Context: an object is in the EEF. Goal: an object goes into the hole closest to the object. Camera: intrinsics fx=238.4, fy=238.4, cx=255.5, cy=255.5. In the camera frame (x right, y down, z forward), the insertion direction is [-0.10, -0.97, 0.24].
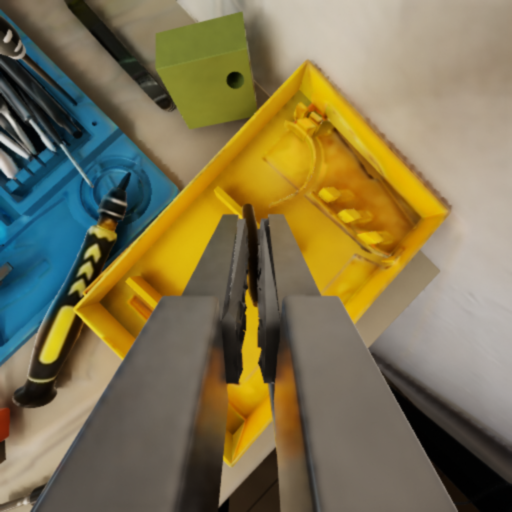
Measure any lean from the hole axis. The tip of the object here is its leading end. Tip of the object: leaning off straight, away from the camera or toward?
Away
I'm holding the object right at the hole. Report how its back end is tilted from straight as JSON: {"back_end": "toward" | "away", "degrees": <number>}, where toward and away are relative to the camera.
{"back_end": "toward", "degrees": 26}
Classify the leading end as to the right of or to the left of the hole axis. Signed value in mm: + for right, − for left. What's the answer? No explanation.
-0.2
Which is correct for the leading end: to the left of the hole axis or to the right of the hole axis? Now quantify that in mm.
0.2 mm left
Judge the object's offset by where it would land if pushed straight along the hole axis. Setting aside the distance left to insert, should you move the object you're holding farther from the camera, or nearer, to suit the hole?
Farther
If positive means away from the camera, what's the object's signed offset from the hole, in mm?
-3.0 mm
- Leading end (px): (247, 207)
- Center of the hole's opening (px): (235, 80)
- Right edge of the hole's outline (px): (244, 79)
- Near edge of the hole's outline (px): (234, 71)
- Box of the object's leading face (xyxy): [241, 202, 253, 212]
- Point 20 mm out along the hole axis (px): (238, 115)
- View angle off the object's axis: 38°
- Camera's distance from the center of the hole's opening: 14.0 cm
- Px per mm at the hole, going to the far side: 2.0
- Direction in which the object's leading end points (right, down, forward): [-0.11, -0.76, 0.64]
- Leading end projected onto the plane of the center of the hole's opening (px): (234, 74)
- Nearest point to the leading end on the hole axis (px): (248, 210)
